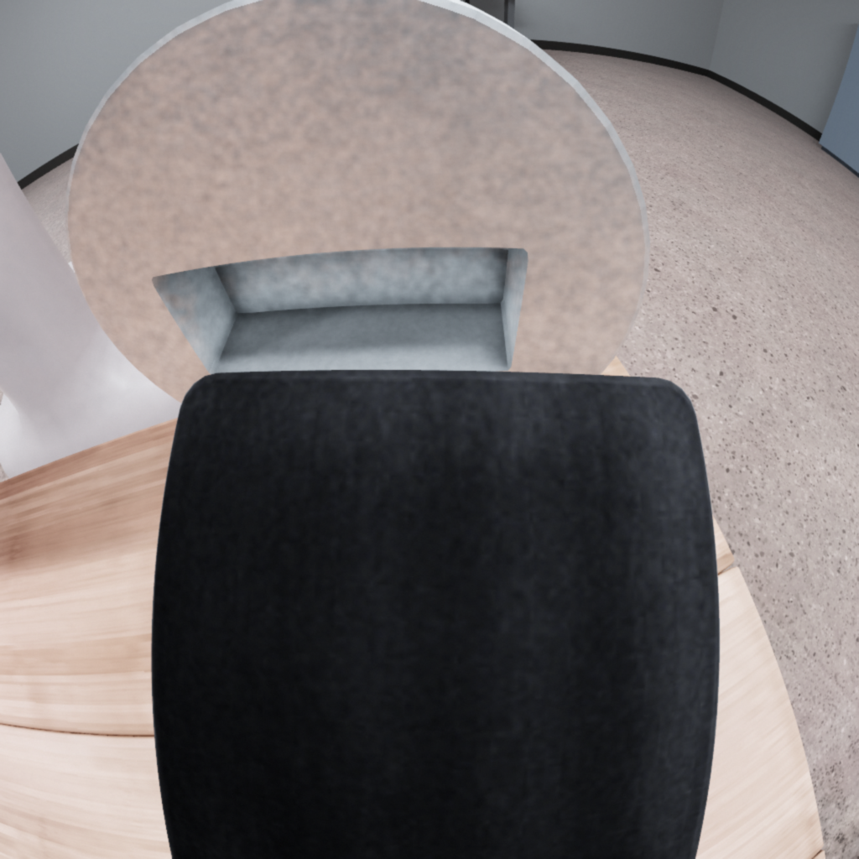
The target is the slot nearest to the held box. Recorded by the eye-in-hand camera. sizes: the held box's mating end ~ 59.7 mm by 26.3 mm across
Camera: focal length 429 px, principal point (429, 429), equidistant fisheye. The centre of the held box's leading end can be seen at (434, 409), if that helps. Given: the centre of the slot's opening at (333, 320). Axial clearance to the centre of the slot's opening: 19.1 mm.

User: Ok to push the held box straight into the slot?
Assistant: Not yet. Tilt the held box's rear end 2.7° left and 9.8° toward the camera, pivoting on its leading end. Shift the held box 16.4 mm left and 5.5 mm away from the camera. Then push it straight in.
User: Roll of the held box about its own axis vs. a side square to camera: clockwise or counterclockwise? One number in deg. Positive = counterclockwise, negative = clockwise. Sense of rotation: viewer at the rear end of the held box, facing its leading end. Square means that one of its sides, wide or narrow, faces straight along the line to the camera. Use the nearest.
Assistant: 1.2
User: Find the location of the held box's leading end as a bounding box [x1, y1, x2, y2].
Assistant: [193, 367, 676, 441]
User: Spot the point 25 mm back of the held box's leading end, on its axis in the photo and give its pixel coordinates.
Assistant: (431, 605)
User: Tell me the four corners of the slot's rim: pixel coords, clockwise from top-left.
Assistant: (148, 277), (530, 248), (510, 371), (211, 376)
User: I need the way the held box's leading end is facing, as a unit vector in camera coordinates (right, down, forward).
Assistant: [0.01, -0.93, 0.36]
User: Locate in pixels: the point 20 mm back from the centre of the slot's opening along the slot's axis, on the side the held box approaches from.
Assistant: (311, 422)
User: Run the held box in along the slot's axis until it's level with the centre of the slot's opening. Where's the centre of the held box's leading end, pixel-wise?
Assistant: (436, 310)
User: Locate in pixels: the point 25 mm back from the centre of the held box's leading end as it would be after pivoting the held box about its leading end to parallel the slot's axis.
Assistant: (428, 603)
